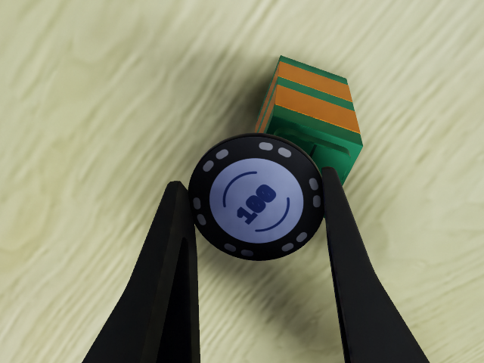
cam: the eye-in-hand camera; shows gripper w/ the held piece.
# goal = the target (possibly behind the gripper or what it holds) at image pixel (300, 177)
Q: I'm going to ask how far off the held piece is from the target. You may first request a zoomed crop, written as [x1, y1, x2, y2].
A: [70, 50, 340, 320]
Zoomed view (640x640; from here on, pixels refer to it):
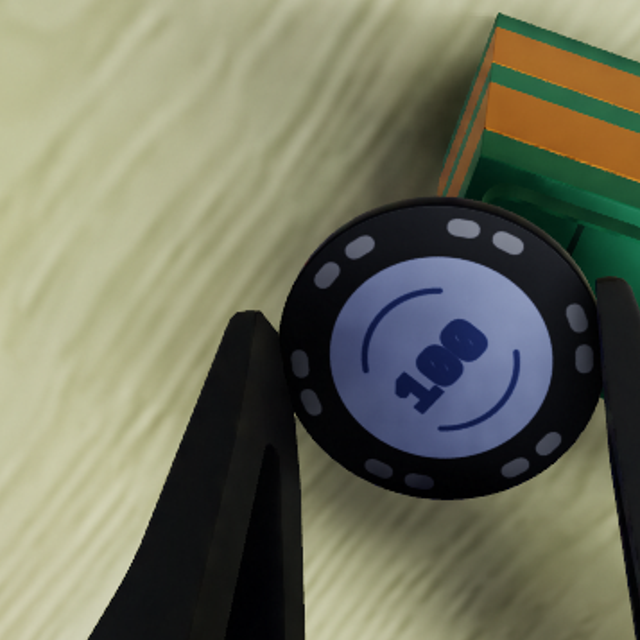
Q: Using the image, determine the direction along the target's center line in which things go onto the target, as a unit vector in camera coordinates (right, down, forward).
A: [0.10, -0.51, 0.85]
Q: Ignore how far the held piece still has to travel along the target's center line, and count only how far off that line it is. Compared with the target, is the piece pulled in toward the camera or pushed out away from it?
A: Pulled in
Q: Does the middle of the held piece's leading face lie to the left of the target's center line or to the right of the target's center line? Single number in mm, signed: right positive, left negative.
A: -13.3
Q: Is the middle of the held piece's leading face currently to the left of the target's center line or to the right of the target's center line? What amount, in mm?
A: 13.3 mm left
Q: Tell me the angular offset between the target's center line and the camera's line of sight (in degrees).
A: 30
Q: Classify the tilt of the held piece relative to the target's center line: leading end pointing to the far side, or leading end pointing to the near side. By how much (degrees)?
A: 8 degrees to the far side
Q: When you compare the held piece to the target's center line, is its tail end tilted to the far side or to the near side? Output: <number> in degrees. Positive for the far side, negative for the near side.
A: -8
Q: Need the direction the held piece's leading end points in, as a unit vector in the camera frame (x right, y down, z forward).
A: [0.09, -0.40, 0.91]
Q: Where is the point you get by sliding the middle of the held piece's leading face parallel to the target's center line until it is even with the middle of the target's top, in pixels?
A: (453, 265)
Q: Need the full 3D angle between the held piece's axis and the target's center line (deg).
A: 8
